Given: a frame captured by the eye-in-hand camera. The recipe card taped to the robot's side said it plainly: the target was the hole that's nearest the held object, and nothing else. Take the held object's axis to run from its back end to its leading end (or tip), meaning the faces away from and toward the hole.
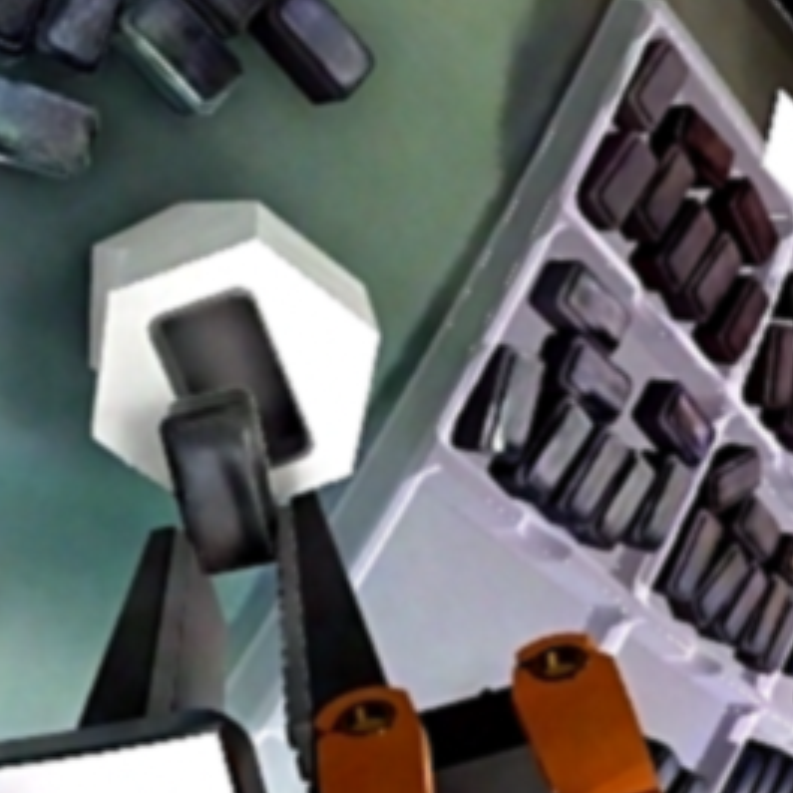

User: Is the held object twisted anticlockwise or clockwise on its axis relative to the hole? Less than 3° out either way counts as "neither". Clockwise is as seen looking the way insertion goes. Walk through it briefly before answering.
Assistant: Across its leading end, its midline runs from (182, 479) to (268, 461)
Matched to the hole, that would run from (184, 484) to (266, 455)
So it's rolled about 8° clockwise
So: clockwise
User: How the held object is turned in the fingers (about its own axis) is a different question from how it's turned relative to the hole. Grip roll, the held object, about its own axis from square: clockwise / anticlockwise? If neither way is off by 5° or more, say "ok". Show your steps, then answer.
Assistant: Across its leading end, its midline runs from (182, 479) to (268, 461)
Square in the fingers, that would run from (183, 480) to (268, 459)
So it's rolled about 2° clockwise
So: ok
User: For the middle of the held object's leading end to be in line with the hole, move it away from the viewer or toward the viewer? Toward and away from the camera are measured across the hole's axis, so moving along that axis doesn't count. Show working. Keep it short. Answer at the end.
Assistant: Leading end at (225, 470), hole at (232, 389)
Gap along the axis ≈ 2.9 mm
Pushed straight in, it lands at (226, 462)
Its miss has a component of 74.0 px away from the viewer
Scale that way ≈ 5.51 px/mm
Offset = 74.0 / 5.51 = 13.4 mm
So: toward
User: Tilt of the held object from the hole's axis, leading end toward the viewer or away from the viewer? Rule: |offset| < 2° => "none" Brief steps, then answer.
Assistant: Leading end at (225, 470)
10 mm back along its center line: (222, 489)
If it were straight, that would be at (223, 498)
The difference has a component of 9.0 px toward the viewer
At about 5.63 px/mm, that's 9.0 / 5.63 = 1.6 mm
Its back end leans asin(1.6 / 10) = 9° that way, so its leading end points away from the viewer
So: away
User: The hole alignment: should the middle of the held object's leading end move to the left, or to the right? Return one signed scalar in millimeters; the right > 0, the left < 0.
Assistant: 0.1
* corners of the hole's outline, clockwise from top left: (148, 325), (247, 289), (312, 448), (217, 481)
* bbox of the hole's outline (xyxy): [148, 289, 312, 481]
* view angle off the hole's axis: 22°
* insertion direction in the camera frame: [0.02, -0.18, 0.98]
